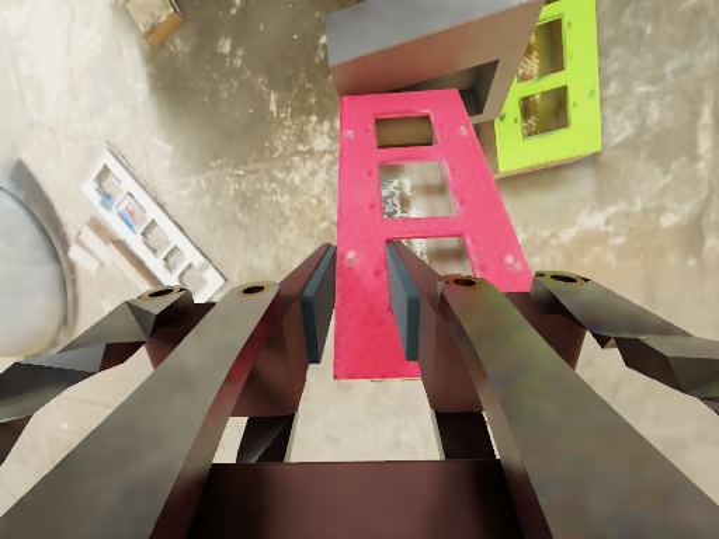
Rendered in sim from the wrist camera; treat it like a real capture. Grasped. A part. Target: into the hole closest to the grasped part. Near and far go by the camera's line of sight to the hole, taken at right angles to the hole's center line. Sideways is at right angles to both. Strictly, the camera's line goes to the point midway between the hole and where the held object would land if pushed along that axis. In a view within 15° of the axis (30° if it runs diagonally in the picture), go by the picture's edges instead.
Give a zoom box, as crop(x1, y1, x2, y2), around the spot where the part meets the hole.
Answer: crop(230, 40, 570, 380)
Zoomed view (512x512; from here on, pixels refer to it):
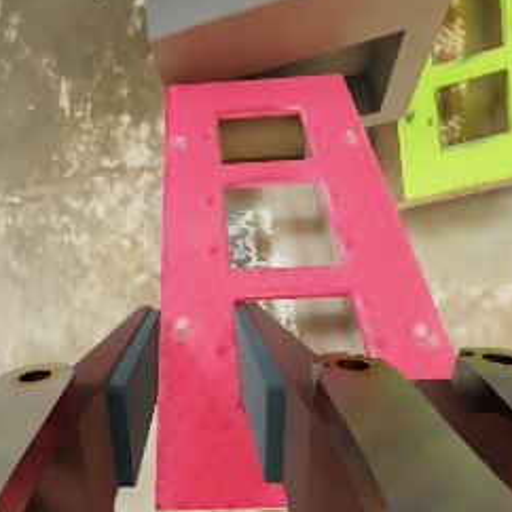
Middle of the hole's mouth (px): (302,99)
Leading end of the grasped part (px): (249,122)
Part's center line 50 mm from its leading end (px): (259,188)
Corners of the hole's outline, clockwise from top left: (215,84), (405,29), (379,111), (227,150)
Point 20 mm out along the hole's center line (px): (309,130)
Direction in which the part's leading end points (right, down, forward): [-0.02, -0.89, 0.46]
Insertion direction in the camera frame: [-0.09, -0.96, 0.27]
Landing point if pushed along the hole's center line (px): (247,112)
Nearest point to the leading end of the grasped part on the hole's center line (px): (305,109)
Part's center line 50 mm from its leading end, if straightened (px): (263,205)
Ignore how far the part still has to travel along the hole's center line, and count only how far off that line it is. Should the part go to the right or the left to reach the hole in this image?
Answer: The right
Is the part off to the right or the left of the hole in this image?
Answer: The left
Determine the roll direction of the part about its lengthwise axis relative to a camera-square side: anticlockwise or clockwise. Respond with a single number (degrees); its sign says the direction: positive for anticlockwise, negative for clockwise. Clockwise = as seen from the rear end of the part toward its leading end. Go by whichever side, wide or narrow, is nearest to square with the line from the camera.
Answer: -13.8
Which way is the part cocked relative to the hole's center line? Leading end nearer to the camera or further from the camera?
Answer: Further
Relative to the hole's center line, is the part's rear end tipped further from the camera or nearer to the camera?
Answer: Nearer
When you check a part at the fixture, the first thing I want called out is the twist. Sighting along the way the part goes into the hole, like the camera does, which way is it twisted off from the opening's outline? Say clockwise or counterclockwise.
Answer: clockwise
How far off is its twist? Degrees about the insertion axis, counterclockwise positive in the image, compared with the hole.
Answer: -10.7
